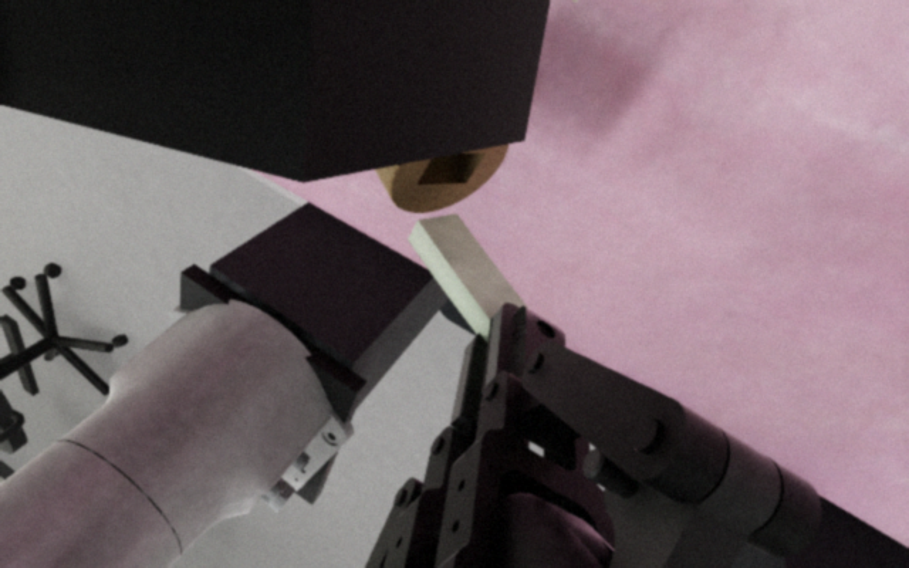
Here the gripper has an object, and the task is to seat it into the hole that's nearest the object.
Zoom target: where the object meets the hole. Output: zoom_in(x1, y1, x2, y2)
zoom_in(280, 120, 540, 380)
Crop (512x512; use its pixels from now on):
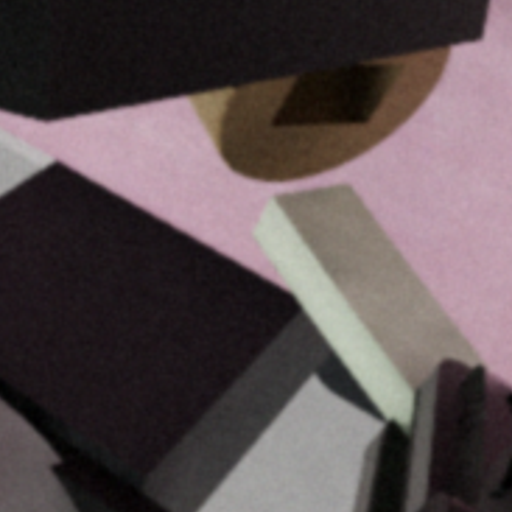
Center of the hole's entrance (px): (338, 95)
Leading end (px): (301, 208)
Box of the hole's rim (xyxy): [268, 63, 406, 126]
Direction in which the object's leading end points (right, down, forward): [-0.56, -0.74, 0.38]
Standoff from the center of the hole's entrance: 16 mm
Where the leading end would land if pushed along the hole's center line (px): (263, 144)
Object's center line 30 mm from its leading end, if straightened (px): (379, 341)
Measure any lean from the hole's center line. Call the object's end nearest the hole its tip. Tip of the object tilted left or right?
Left
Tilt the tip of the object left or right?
Right
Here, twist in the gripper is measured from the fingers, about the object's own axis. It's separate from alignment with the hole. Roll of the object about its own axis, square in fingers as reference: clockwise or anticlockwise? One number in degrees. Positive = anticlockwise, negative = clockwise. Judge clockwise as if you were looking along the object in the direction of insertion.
9
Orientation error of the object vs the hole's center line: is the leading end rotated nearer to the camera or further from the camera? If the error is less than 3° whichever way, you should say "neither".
neither
